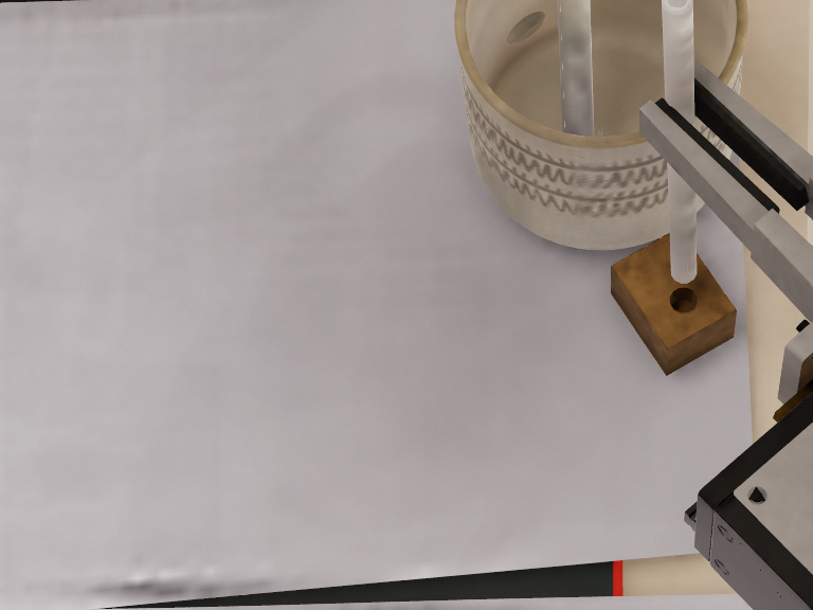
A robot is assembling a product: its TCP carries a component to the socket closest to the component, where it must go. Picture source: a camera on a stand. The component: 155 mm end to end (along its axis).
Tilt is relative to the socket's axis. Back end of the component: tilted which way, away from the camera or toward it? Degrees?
Away from the camera, 2°

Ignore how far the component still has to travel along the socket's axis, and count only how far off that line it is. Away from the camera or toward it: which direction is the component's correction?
Toward the camera.

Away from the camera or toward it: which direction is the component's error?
Away from the camera.

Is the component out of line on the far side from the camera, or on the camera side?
On the far side from the camera, 2.7 mm.

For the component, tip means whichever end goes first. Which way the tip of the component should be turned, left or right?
It should be turned to the left.

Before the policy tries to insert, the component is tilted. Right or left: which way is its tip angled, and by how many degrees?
Right, 2 degrees

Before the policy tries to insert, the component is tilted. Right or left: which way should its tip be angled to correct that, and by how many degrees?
Left, 2 degrees
